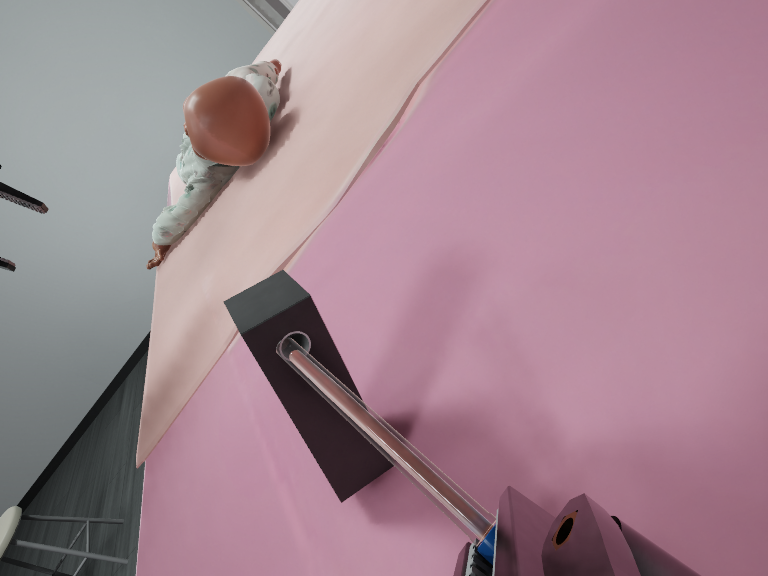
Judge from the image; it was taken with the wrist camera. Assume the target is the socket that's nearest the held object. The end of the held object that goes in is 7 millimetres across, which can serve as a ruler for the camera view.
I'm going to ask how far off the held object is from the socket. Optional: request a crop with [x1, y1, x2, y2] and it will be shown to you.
[230, 260, 350, 380]
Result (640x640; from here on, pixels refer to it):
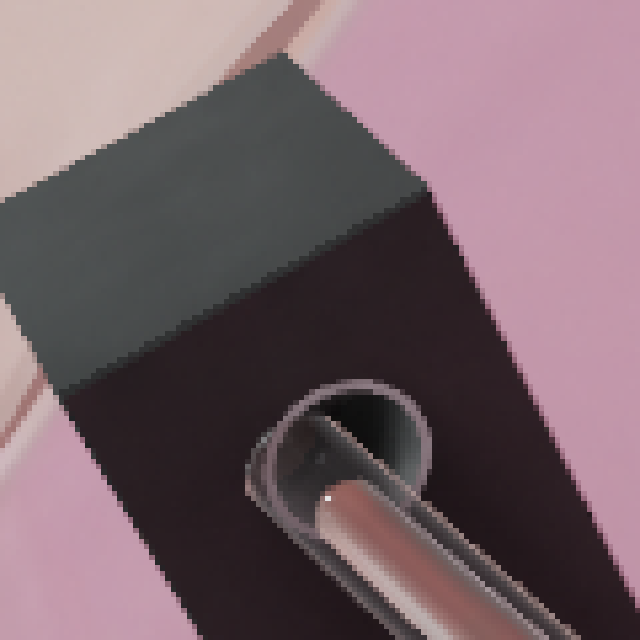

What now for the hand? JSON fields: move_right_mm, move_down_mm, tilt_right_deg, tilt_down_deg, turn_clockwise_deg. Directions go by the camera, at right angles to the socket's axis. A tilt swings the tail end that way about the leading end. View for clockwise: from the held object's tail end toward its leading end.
{"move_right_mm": 5.6, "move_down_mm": 3.9, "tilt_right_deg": -23, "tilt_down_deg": -22, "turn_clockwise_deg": 0}
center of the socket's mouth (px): (348,461)
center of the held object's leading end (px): (282,450)
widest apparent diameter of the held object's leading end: 112 px
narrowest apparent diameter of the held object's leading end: 57 px
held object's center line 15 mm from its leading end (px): (440,596)
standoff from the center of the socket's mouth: 5.3 mm
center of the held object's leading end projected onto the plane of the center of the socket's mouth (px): (260,419)
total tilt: 33°
